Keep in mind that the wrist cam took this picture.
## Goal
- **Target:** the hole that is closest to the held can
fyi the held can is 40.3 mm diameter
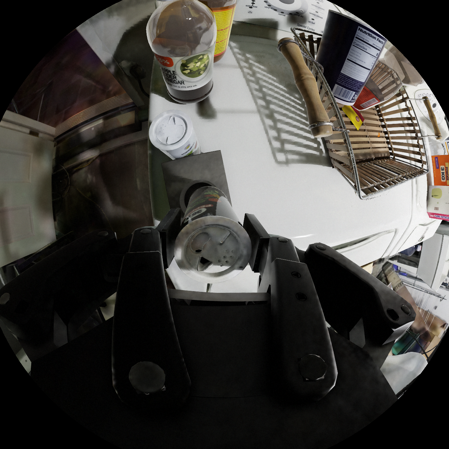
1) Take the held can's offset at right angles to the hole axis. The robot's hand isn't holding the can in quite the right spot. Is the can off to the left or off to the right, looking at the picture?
It's off to the right.
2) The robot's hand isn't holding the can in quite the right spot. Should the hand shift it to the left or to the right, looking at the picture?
It should shift it to the left.
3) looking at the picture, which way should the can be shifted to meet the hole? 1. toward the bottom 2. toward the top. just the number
2
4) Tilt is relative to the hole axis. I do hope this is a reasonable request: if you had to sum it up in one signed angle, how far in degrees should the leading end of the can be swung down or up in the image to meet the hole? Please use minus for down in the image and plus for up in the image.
-12°
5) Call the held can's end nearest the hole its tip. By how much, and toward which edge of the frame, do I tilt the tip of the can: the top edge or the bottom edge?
12° toward the bottom edge
